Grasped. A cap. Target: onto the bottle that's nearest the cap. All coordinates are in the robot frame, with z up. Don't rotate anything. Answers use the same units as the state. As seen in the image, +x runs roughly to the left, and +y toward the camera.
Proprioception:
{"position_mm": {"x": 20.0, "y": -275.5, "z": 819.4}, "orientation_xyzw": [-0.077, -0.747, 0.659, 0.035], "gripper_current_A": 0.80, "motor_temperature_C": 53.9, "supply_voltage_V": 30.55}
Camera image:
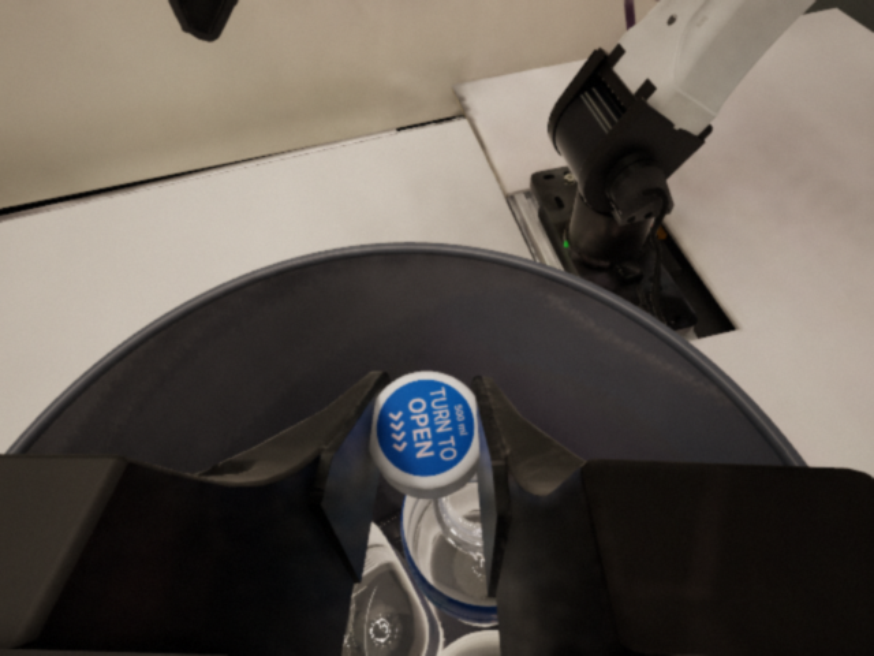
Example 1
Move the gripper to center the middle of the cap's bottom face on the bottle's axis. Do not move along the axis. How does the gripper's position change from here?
{"x": -13.2, "y": 11.2, "z": 0.0}
